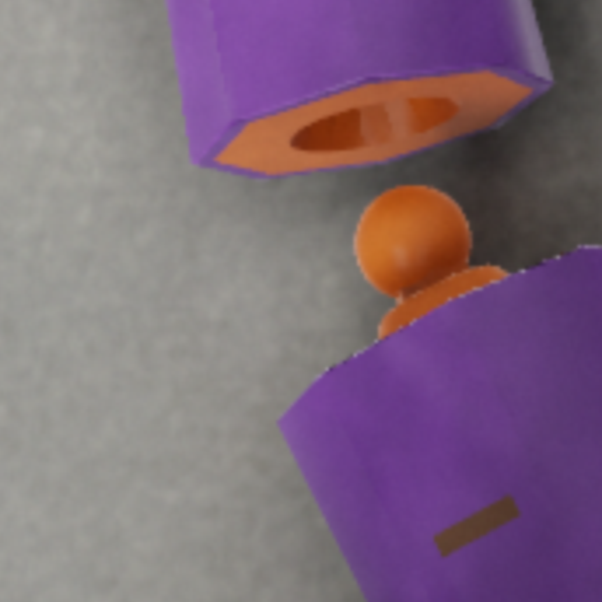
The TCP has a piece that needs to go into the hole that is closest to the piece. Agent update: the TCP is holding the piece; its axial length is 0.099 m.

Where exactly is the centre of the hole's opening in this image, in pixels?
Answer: [375, 123]
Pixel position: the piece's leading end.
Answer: [388, 192]
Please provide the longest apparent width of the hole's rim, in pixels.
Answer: 168
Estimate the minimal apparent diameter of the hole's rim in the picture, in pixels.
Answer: 37
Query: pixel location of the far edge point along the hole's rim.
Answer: [379, 141]
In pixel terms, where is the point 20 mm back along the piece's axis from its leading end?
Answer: [479, 379]
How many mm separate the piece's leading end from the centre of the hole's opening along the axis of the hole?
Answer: 9 mm
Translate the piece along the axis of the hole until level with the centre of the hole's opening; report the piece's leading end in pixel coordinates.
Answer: [369, 107]
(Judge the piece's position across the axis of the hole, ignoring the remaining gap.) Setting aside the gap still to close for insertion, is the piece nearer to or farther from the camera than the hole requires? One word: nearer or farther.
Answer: nearer
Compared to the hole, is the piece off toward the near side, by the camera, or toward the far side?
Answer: Toward the near side, 7 mm.
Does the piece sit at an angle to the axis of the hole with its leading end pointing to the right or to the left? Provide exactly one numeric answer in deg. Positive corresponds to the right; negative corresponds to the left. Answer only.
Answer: -13
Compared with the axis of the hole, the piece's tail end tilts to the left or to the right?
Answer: Right
